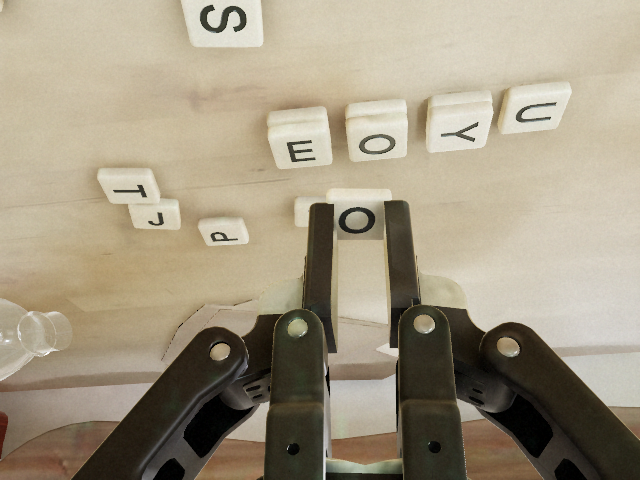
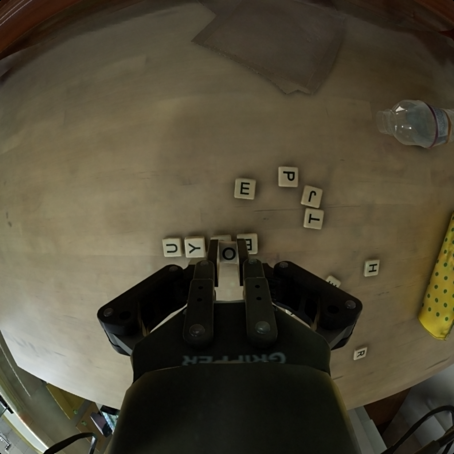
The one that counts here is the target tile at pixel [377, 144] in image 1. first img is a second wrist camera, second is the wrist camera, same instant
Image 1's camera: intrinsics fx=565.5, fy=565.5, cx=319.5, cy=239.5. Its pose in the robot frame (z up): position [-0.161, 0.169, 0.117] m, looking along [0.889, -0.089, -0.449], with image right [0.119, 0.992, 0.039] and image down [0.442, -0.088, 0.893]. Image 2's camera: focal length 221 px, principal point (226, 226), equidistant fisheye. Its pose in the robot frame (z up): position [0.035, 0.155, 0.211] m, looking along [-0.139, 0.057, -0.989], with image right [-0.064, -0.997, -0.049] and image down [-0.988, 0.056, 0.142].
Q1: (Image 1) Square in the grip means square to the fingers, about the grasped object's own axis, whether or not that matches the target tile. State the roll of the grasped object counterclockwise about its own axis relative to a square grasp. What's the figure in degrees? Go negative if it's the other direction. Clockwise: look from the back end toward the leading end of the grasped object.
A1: -5.6
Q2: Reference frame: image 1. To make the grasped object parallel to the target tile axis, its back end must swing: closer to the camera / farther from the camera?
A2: Farther
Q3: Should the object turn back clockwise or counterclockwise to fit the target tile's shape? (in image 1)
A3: counterclockwise
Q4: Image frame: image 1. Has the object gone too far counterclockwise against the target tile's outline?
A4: No
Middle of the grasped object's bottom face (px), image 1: (356, 210)
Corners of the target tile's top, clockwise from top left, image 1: (345, 128), (408, 122), (407, 158), (350, 163)
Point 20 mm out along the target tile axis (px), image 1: (383, 197)
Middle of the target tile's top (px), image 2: (221, 245)
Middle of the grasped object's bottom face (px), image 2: (228, 251)
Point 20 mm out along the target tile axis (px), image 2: (219, 251)
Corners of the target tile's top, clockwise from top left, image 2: (210, 236), (230, 235), (231, 255), (211, 256)
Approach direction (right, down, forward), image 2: [0.05, -0.14, 0.99]
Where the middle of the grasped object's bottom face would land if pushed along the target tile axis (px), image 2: (229, 244)
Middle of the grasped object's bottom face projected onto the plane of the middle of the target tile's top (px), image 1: (352, 147)
